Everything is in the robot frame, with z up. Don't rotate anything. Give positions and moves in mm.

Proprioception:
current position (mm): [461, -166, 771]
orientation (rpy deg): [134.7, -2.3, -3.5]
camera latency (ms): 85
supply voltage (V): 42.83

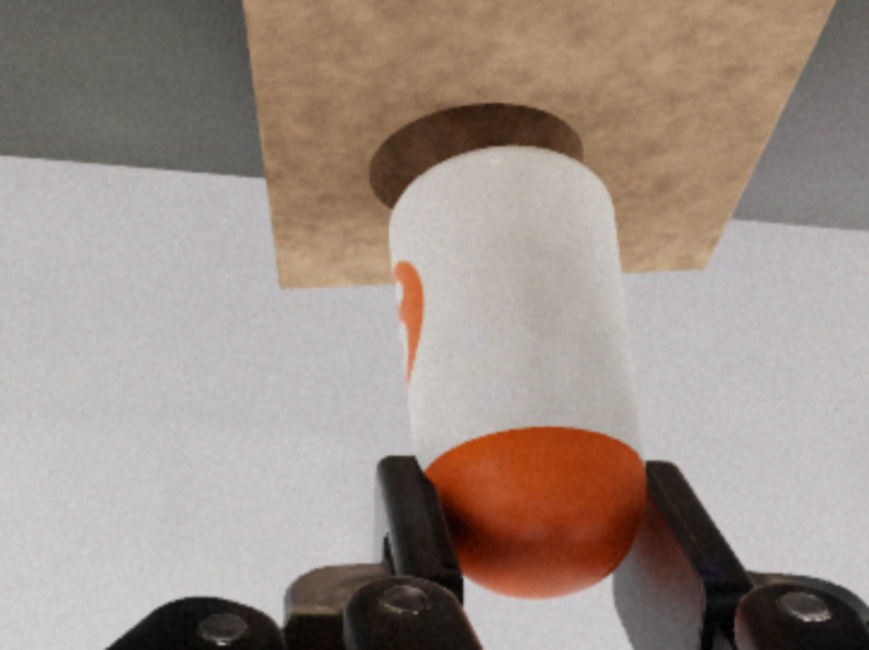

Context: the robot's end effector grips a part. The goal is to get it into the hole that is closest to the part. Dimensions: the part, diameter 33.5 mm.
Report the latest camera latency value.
85 ms
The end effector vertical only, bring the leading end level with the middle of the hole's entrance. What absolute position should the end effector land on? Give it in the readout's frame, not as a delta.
[461, -166, 758]
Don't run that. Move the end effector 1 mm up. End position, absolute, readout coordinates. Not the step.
[461, -166, 772]
